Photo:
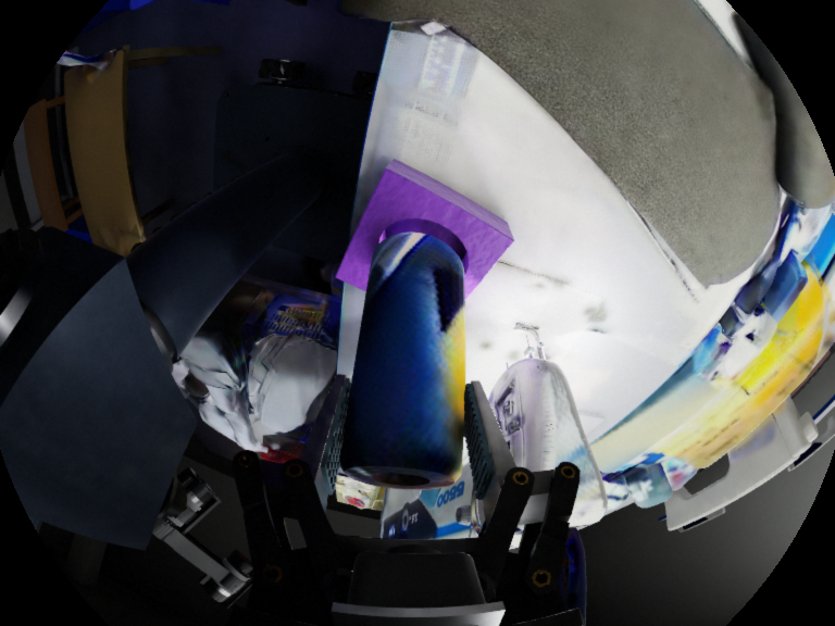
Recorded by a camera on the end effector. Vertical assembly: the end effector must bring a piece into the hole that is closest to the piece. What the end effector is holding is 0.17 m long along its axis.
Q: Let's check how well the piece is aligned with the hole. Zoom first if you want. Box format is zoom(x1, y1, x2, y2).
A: zoom(230, 180, 670, 620)
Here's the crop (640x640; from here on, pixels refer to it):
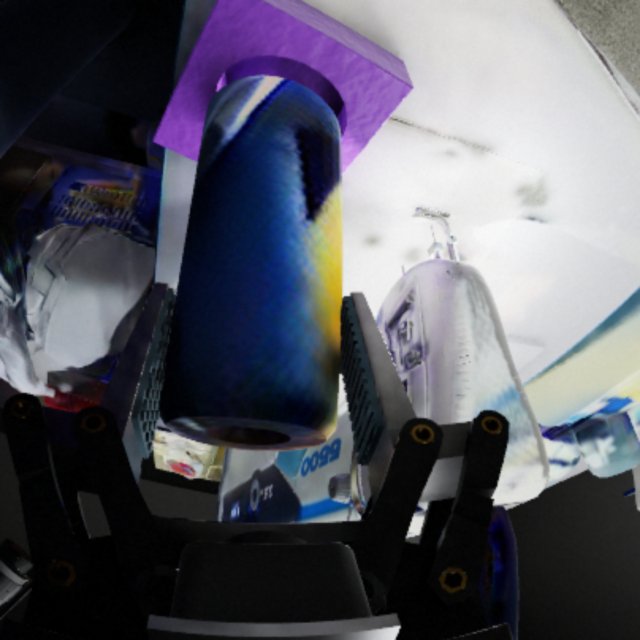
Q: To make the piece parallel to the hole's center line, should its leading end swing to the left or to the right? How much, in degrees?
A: 4.7° right
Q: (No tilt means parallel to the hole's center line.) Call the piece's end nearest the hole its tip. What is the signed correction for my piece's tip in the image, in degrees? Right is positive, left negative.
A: 4.7°
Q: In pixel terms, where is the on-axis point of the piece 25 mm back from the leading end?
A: [273, 151]
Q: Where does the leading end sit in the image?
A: [274, 123]
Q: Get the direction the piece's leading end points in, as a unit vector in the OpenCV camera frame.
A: [0.02, -0.70, 0.71]
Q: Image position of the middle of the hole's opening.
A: [281, 109]
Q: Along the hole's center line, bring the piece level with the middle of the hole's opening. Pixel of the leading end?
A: [276, 115]
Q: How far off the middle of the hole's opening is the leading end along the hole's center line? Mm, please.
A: 9.7 mm
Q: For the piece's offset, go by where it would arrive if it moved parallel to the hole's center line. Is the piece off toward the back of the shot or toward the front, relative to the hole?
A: Toward the back
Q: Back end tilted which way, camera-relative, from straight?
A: Away from the camera.
